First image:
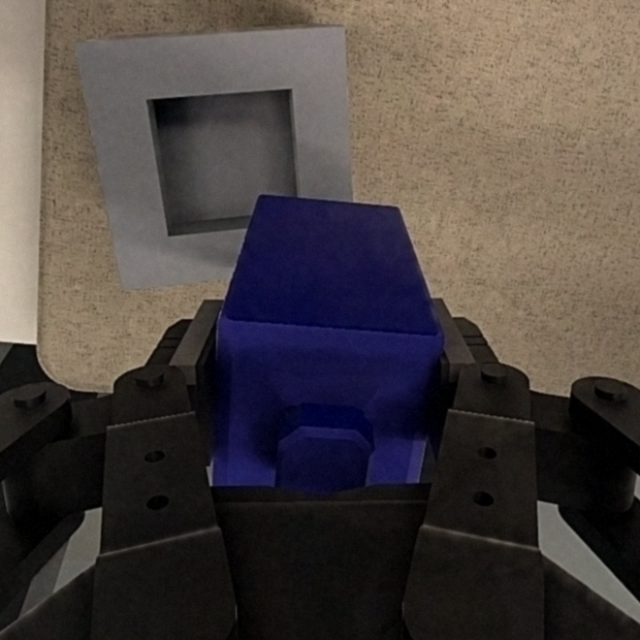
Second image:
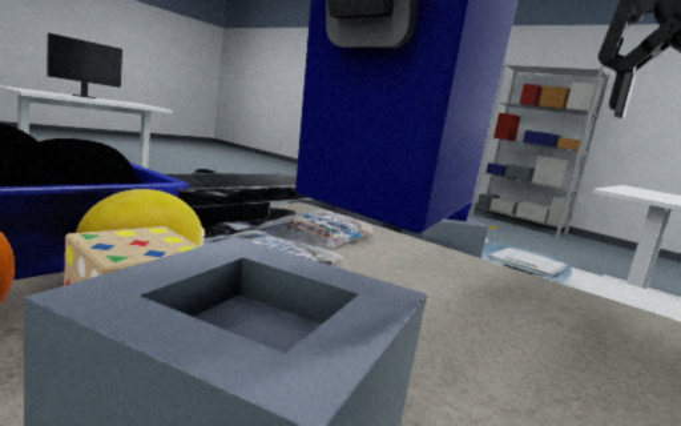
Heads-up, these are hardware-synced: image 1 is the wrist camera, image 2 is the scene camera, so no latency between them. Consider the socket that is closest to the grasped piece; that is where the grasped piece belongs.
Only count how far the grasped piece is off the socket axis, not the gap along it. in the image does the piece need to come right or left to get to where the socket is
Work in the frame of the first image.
left
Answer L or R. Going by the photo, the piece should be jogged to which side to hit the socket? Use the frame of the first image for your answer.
L
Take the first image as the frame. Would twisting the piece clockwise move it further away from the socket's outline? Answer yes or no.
Yes
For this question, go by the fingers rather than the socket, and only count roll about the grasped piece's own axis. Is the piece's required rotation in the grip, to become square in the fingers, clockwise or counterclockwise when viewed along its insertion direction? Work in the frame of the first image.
Counterclockwise
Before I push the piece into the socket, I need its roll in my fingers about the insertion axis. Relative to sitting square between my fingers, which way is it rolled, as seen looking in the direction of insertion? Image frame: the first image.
Clockwise
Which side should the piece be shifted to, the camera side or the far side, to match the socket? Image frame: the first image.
The camera side, 30 mm.
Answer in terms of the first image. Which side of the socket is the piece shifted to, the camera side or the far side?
The far side, 30 mm.
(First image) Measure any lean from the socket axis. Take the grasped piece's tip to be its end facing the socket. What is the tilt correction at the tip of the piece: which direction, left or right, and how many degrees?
Left, 8°
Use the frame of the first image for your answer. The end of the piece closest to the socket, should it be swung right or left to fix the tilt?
It should be swung left.
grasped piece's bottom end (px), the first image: (323,264)
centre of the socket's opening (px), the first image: (228,164)
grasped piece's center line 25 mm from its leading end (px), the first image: (323,300)
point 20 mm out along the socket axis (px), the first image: (228,178)
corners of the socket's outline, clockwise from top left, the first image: (145,98), (292,87), (303,222), (167,237)
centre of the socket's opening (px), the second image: (259,295)
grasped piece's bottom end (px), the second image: (387,198)
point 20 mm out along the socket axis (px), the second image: (266,234)
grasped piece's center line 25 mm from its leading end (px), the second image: (399,122)
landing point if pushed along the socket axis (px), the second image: (370,294)
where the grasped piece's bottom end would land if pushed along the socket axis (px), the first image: (310,229)
